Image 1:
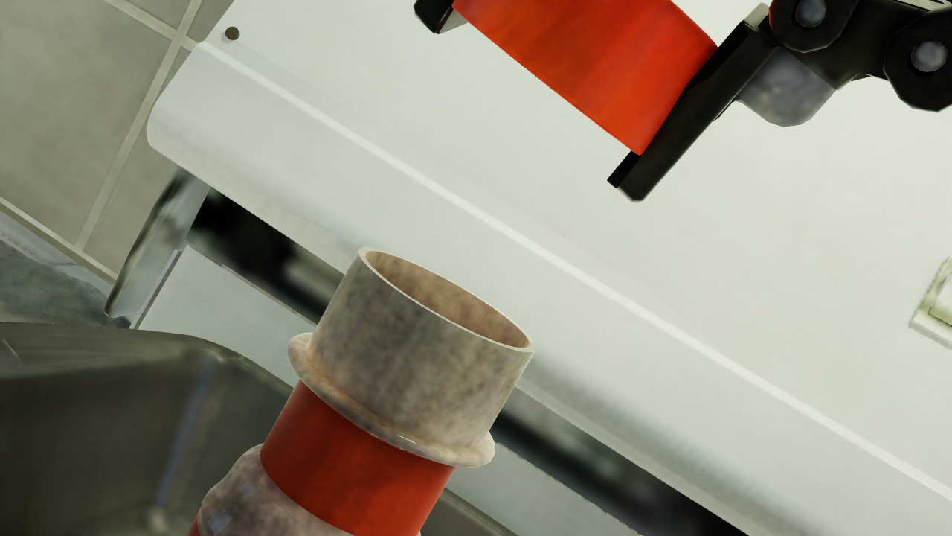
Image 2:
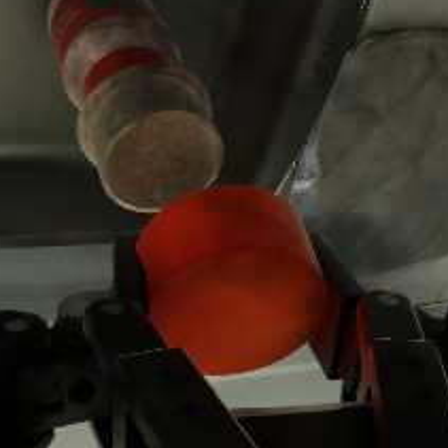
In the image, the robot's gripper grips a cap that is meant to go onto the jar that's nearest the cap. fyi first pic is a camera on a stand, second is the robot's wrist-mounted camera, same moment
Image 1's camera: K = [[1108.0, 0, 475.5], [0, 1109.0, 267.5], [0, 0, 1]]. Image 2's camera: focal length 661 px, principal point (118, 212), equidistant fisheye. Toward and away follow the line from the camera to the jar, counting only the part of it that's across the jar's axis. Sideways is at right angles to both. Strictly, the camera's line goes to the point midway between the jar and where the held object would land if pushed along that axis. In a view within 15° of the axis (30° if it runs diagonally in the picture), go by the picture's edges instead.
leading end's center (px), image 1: (547, 82)
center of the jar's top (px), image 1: (448, 297)
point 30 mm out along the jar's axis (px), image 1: (525, 157)
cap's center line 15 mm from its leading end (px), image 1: (599, 14)
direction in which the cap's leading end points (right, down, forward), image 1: [-0.61, 0.77, 0.19]
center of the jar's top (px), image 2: (163, 164)
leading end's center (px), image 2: (220, 252)
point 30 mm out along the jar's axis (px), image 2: (193, 231)
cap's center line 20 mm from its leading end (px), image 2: (234, 313)
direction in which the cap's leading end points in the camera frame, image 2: [-0.05, -0.65, 0.76]
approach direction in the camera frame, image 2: [-0.21, -0.65, 0.73]
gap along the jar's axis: 43.9 mm
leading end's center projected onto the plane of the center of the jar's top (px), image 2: (172, 150)
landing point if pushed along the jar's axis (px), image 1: (431, 293)

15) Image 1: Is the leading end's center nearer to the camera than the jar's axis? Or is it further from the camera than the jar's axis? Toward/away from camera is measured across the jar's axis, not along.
nearer

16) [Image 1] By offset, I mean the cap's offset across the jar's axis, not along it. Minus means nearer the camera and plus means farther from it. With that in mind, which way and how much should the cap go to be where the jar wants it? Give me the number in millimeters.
+4.7 mm

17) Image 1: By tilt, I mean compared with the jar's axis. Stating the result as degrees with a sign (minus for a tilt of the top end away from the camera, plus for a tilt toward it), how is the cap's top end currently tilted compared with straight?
+2°

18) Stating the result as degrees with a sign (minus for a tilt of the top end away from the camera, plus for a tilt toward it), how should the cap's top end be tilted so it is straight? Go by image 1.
-2°
